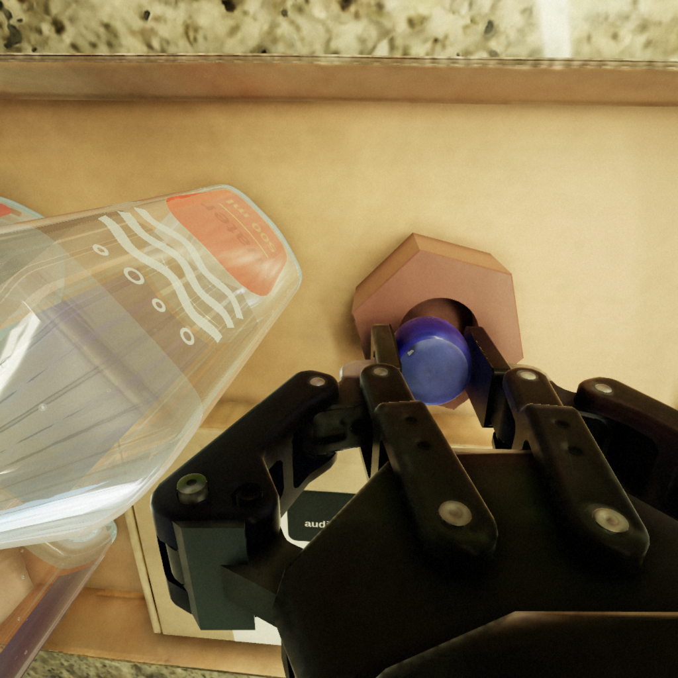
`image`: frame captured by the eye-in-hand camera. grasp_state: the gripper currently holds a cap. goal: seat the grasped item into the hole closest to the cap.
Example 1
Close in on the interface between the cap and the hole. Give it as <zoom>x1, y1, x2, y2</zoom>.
<zoom>330, 260, 540, 470</zoom>
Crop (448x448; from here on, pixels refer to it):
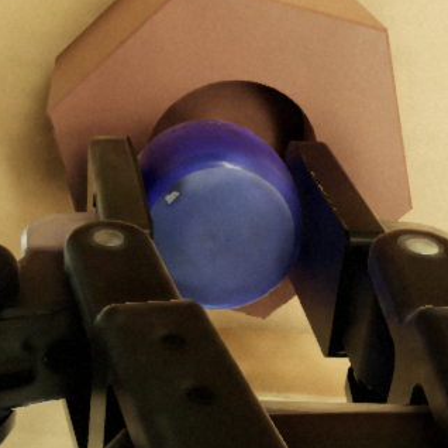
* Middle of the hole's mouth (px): (230, 161)
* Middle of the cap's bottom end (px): (204, 193)
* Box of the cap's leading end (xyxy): [125, 117, 284, 265]
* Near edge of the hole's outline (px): (210, 83)
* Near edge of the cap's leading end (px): (184, 120)
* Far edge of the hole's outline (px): (249, 234)
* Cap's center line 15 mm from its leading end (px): (214, 222)
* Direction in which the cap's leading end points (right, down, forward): [0.08, -0.31, 0.95]
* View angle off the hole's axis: 24°
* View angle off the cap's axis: 21°
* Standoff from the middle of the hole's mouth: 0.0017 m
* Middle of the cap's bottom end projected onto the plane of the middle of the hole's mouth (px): (203, 189)
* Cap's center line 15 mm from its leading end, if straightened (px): (212, 229)
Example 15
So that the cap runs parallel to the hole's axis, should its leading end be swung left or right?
Right
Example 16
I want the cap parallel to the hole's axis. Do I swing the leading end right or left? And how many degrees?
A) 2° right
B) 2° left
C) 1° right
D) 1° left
A
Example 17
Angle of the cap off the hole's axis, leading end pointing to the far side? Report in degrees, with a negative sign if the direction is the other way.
5
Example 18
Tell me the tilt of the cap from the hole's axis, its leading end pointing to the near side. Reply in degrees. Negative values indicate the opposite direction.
-5
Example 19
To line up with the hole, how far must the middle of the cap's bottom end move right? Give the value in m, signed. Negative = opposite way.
0.0062
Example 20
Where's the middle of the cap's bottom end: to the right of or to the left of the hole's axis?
Left
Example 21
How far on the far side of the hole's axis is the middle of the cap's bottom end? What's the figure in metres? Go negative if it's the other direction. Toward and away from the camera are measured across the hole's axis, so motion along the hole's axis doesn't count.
0.0042
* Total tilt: 5°
